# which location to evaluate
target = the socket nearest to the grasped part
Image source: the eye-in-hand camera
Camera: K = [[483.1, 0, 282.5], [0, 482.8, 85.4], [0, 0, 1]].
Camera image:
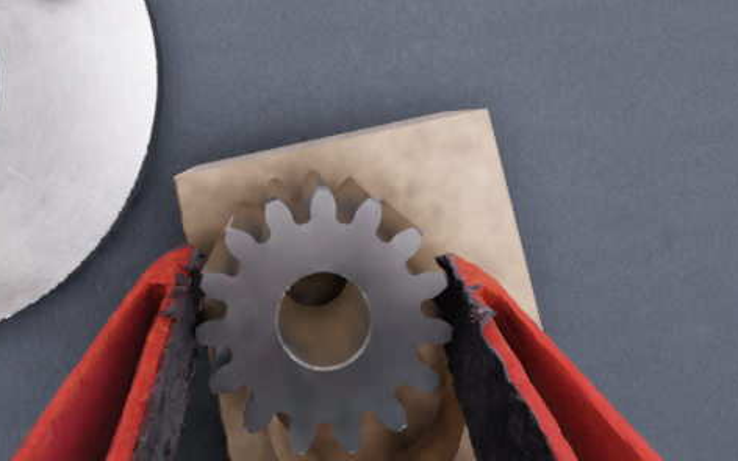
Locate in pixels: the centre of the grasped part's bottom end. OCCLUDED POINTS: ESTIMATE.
(313, 269)
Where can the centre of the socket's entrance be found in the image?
(365, 402)
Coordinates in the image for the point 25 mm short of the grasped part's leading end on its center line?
(324, 319)
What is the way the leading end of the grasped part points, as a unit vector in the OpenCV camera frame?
[-0.01, 0.06, 1.00]
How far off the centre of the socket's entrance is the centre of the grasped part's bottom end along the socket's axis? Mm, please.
2.8 mm
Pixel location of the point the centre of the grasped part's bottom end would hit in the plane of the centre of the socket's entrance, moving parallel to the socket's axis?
(312, 266)
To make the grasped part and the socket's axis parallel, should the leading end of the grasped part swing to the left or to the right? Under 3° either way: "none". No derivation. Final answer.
none
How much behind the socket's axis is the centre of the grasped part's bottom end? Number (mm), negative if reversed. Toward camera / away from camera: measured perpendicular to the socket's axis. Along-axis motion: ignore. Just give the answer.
-30.5
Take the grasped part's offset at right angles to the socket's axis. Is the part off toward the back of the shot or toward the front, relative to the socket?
Toward the front
